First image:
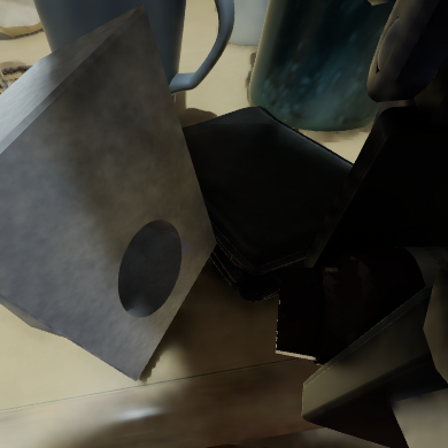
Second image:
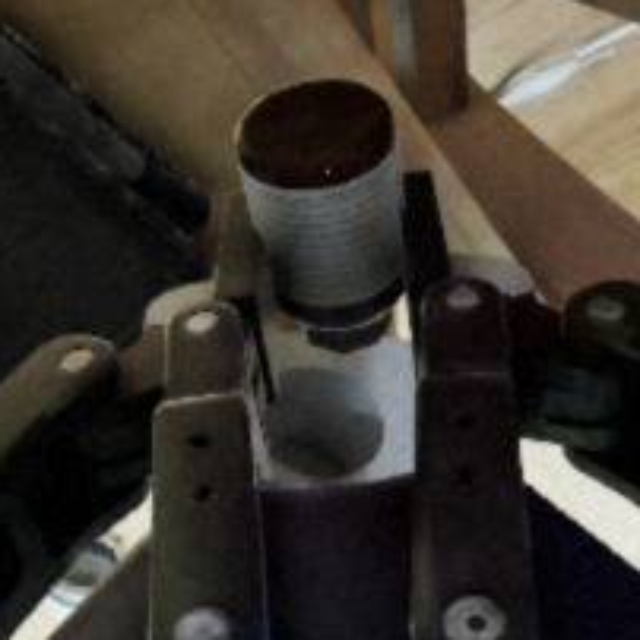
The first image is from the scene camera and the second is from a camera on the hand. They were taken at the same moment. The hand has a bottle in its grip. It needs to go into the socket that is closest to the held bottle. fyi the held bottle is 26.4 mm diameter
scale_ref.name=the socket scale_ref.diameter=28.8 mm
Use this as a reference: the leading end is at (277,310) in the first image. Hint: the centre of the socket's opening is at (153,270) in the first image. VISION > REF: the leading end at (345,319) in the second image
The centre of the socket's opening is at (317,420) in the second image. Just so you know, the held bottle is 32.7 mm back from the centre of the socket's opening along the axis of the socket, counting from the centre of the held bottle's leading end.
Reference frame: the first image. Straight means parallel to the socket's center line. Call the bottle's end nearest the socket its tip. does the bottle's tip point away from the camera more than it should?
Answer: no
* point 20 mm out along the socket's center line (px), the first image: (219,291)
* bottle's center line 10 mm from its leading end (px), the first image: (338,316)
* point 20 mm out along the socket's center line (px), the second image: (334,362)
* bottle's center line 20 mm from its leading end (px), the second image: (333,242)
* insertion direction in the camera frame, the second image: [-0.12, 0.70, 0.70]
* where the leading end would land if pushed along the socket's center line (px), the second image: (317,418)
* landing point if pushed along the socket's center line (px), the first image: (154,271)
